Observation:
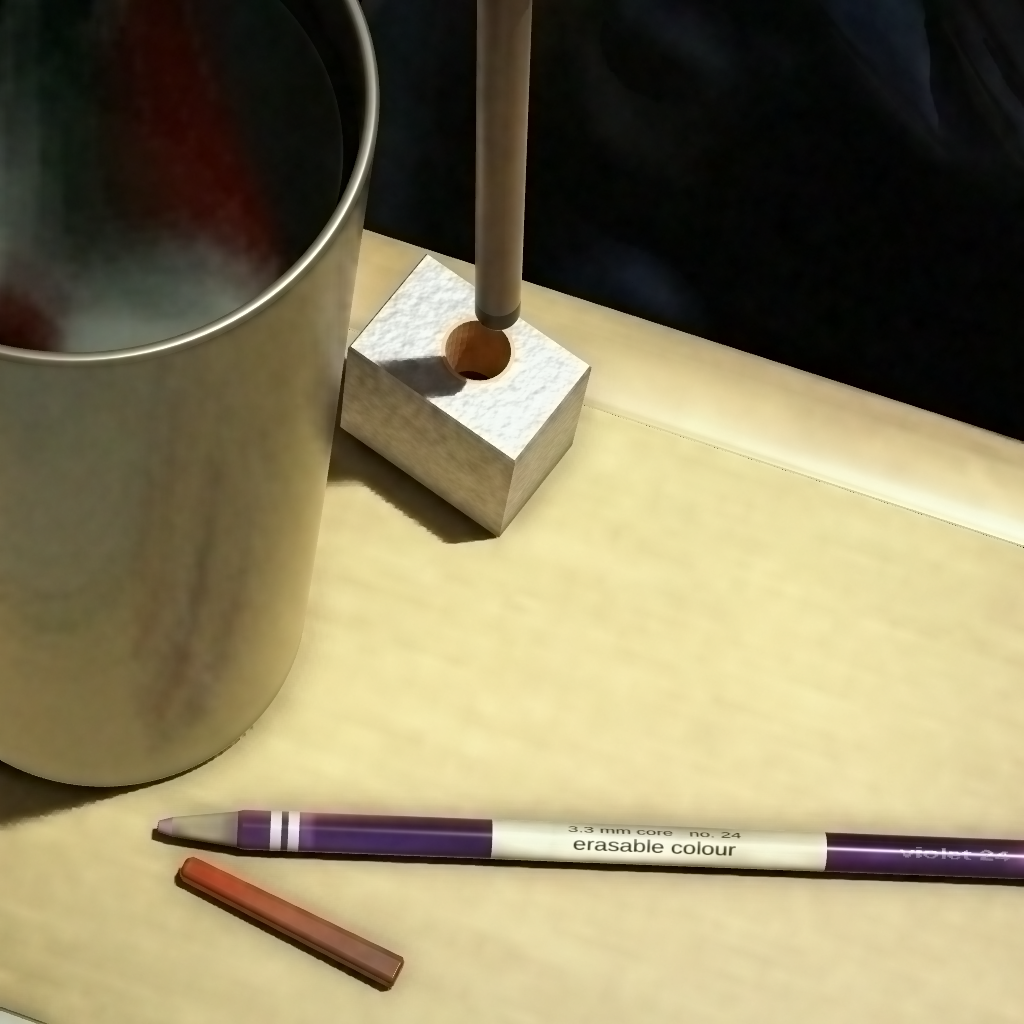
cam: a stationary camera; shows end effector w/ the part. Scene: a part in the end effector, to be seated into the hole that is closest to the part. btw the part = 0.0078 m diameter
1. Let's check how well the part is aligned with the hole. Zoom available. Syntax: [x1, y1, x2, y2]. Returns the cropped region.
[370, 180, 640, 450]
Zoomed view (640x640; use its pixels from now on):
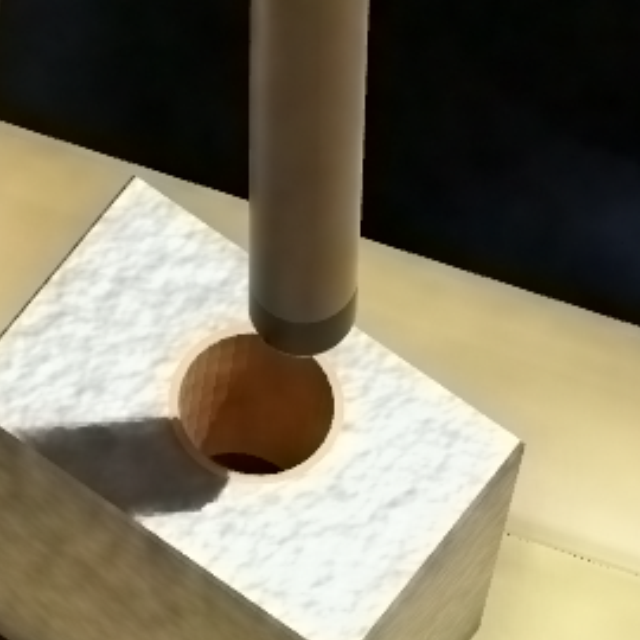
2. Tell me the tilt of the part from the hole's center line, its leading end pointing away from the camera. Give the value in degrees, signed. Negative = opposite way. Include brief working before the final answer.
If it were straight, the part would be seen about 26° from end-on
It's seen about 25° from end-on
Its upper end leans 26 - 25 = 1° toward the camera, so its leading end points away from the camera
Answer: +1
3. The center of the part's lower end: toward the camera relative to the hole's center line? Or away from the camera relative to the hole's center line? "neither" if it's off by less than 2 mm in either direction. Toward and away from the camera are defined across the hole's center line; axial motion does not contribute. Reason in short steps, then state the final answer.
Leading end at (302, 312), hole at (256, 403)
Gap along the axis ≈ 24.6 mm
Pushed straight in, it lands at (276, 455)
Its miss has a component of 46.7 px toward the camera
Scale that way ≈ 12.16 px/mm
Offset = 46.7 / 12.16 = 3.8 mm
Answer: Toward
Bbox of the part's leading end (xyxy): [248, 263, 356, 362]
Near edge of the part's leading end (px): (293, 361)
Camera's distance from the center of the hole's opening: 62.7 cm
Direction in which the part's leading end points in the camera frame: [-0.01, 0.36, 0.93]
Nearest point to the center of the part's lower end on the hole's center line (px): (282, 260)
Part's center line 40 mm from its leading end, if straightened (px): (350, 57)
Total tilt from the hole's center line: 4°
